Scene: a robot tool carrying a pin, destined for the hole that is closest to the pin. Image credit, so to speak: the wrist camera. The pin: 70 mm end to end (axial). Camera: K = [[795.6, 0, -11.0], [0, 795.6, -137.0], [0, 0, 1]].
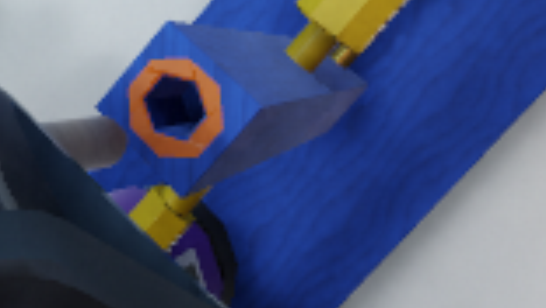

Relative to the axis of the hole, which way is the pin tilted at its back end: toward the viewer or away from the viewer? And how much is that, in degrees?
Away, 4 deg

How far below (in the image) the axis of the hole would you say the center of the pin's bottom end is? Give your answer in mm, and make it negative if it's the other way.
4.2

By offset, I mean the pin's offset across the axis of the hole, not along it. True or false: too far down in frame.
True

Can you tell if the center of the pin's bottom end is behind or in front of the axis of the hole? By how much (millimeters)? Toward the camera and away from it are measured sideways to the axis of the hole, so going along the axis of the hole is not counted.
Behind, 12.5 mm

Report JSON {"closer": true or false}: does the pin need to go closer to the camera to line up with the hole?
{"closer": true}
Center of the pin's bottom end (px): (114, 139)
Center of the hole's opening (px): (174, 107)
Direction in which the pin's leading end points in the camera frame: [0.57, 0.20, 0.79]
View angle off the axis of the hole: 18 deg
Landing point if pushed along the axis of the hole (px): (124, 137)
